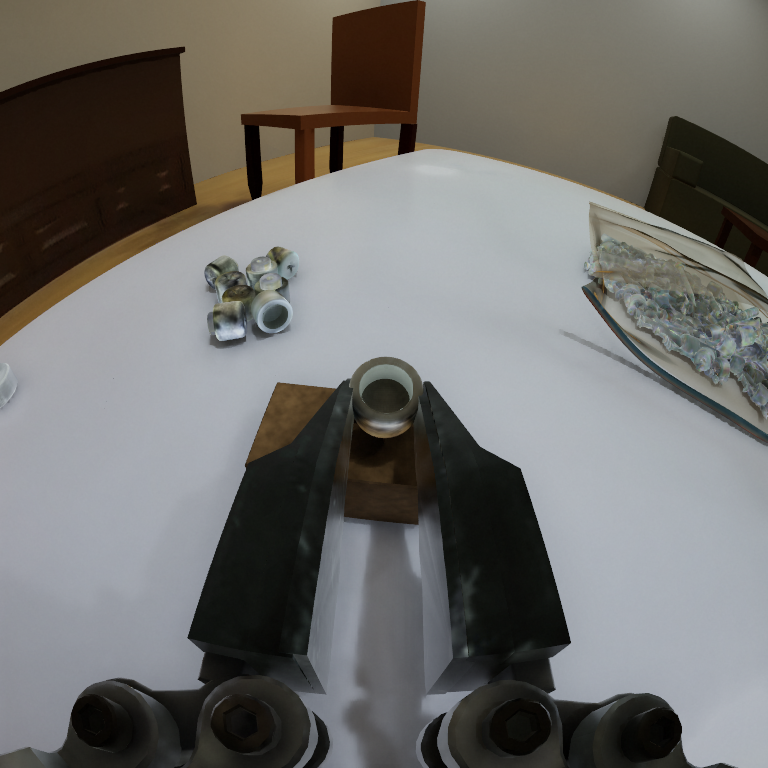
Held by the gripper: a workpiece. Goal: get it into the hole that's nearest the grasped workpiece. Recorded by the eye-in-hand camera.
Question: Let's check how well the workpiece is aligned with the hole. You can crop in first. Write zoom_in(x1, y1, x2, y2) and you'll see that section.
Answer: zoom_in(270, 340, 490, 560)
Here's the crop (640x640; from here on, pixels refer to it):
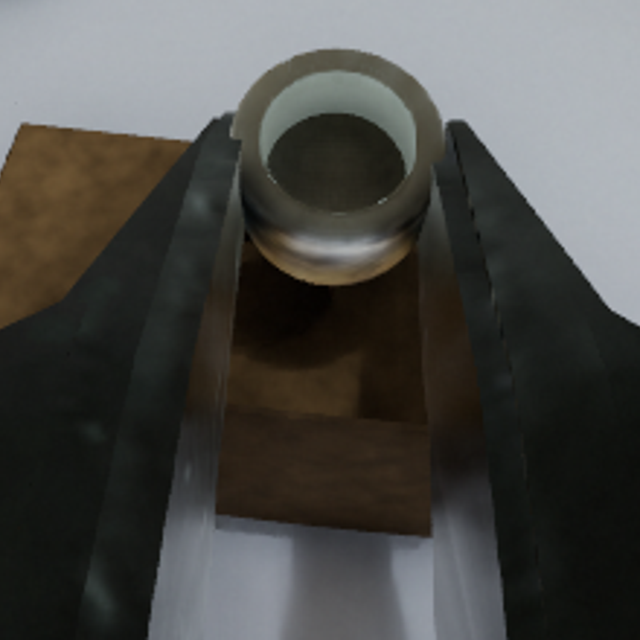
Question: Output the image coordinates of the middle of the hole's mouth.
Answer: (241, 264)
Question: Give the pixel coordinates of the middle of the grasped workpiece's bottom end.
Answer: (333, 203)
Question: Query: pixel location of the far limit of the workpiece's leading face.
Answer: (333, 120)
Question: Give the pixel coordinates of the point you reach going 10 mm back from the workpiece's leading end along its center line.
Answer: (337, 149)
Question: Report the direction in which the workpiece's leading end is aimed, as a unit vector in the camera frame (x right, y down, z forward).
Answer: [-0.03, 0.44, 0.90]
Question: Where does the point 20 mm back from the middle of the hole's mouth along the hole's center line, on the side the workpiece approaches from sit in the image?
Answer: (237, 84)
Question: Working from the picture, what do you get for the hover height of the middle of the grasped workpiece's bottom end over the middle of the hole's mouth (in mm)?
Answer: 6.2 mm
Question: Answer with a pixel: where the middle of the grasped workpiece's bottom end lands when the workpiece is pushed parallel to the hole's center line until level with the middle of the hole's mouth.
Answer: (330, 253)
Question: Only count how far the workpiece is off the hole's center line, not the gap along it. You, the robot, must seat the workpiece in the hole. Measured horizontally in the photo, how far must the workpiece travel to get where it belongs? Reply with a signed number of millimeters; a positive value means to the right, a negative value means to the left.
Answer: -7.2 mm
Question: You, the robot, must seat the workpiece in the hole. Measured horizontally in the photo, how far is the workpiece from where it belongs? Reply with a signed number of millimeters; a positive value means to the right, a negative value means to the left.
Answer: +7.2 mm
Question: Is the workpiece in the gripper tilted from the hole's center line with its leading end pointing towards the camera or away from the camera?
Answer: Away
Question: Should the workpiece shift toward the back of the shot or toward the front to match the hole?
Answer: Toward the front
